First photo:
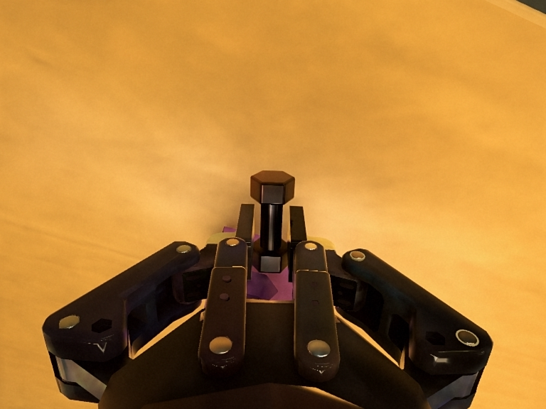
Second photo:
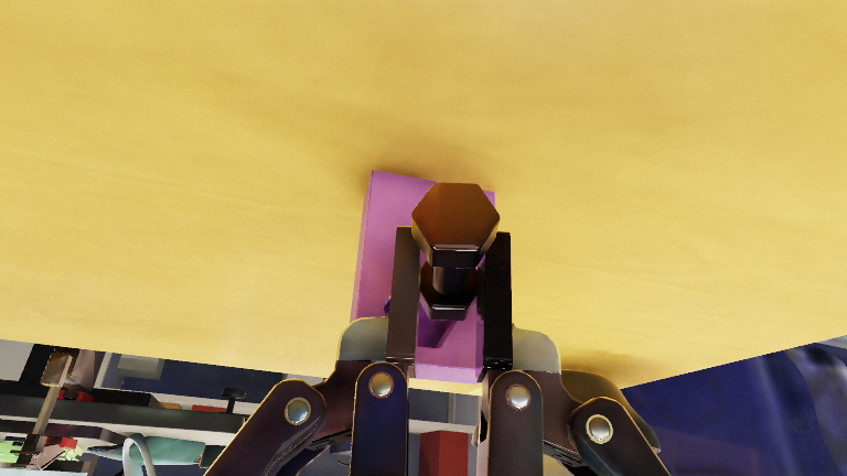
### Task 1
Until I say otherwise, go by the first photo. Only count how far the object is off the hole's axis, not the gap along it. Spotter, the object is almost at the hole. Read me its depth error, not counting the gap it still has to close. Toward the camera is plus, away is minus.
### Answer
-2.8 mm

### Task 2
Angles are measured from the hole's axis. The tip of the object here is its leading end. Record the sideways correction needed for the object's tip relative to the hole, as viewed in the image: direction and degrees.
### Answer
Left, 15°

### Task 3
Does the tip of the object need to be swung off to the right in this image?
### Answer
No.

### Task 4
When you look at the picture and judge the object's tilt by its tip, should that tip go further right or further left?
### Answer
The tip should go further left.

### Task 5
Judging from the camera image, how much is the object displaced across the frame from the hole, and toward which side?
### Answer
4.6 mm toward the right

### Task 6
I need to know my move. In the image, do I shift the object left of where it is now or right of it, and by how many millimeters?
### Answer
Left of it, 4.6 mm
